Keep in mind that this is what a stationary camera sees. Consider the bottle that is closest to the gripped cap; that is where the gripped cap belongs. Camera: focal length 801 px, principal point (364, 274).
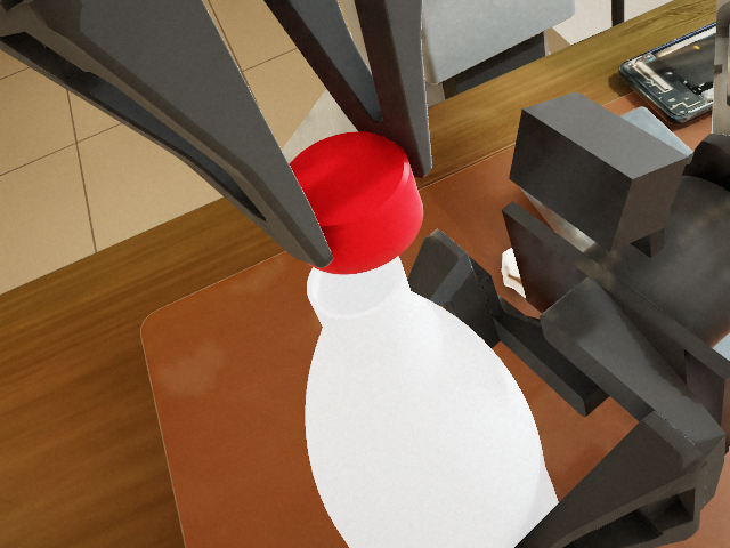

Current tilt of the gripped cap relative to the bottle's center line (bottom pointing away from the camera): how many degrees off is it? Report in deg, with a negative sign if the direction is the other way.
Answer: 0
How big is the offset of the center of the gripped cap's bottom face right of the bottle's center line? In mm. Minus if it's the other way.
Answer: 6
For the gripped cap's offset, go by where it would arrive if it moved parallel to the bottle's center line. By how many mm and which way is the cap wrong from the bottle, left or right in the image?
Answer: 6 mm right
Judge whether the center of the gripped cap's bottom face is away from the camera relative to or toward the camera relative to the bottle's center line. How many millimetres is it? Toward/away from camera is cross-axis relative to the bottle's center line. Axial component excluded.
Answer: away, 1 mm
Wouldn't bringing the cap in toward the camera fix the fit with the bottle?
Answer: Yes
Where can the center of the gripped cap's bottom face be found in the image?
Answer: (358, 223)
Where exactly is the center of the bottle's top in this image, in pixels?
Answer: (354, 278)
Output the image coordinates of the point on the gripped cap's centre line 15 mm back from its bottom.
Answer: (340, 177)
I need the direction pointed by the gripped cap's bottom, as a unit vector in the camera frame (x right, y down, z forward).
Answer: [0.25, 0.62, 0.75]
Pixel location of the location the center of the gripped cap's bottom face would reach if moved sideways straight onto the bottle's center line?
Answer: (337, 235)
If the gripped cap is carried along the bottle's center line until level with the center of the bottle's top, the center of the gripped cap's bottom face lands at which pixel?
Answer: (373, 266)
